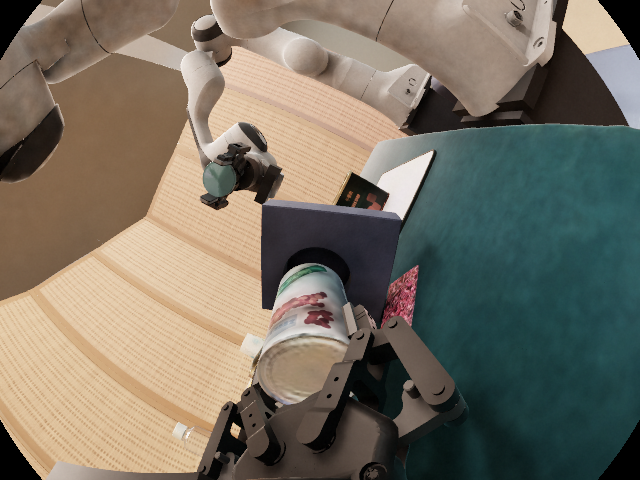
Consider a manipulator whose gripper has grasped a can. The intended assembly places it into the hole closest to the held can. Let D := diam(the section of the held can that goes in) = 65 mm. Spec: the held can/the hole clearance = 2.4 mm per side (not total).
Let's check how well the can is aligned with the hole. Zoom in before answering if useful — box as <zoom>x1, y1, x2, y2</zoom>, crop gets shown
<zoom>200, 190, 420, 410</zoom>
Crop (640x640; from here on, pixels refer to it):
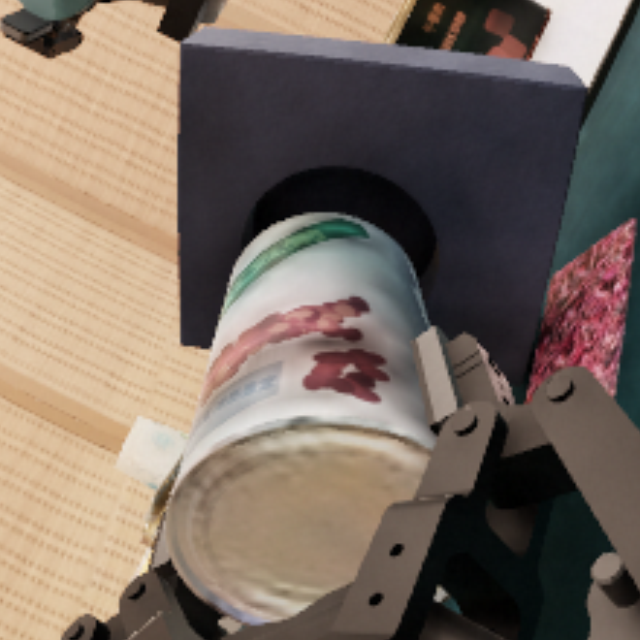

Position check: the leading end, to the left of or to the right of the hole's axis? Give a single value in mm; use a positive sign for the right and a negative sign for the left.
-2

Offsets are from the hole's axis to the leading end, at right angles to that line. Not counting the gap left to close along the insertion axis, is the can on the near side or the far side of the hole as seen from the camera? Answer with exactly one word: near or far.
far

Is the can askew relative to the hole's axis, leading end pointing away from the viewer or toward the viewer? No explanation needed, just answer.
away

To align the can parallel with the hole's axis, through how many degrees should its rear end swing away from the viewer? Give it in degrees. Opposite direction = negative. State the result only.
6.4

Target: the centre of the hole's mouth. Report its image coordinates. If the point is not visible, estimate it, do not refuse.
(338, 259)

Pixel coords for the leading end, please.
(323, 302)

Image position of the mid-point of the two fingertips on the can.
(323, 433)

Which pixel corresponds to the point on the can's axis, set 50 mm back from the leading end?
(324, 381)

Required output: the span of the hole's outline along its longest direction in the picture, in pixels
199 px

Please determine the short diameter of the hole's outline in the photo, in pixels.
174 px

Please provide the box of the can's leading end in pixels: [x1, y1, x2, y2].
[229, 213, 419, 382]

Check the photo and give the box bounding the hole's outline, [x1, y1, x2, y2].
[240, 166, 438, 341]

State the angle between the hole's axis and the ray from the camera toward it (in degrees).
28.9°

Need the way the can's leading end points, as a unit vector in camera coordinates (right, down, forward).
[-0.03, -0.25, 0.97]

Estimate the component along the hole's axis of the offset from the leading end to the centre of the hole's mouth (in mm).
13 mm

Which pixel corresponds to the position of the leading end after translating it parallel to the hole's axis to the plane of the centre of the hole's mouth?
(328, 283)

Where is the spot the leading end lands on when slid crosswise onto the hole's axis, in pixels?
(335, 278)
